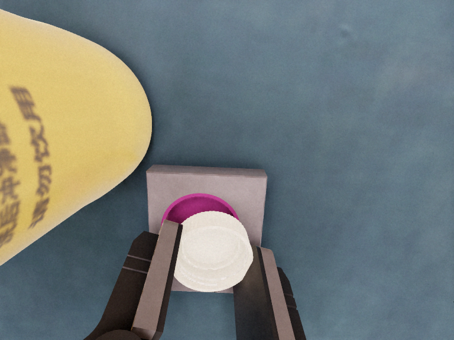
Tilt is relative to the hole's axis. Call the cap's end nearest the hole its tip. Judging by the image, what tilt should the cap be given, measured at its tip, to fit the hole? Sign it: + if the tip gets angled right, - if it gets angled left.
6°
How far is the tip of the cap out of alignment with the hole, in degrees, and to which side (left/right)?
6 degrees, left
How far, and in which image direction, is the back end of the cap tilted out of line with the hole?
6° to the right
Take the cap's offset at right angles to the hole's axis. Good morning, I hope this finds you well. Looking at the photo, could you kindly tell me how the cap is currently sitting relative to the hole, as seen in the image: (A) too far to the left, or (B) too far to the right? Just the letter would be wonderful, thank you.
B
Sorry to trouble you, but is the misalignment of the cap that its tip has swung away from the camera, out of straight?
No
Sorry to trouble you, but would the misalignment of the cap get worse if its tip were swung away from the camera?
No
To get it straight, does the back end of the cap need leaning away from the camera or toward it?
Toward the camera
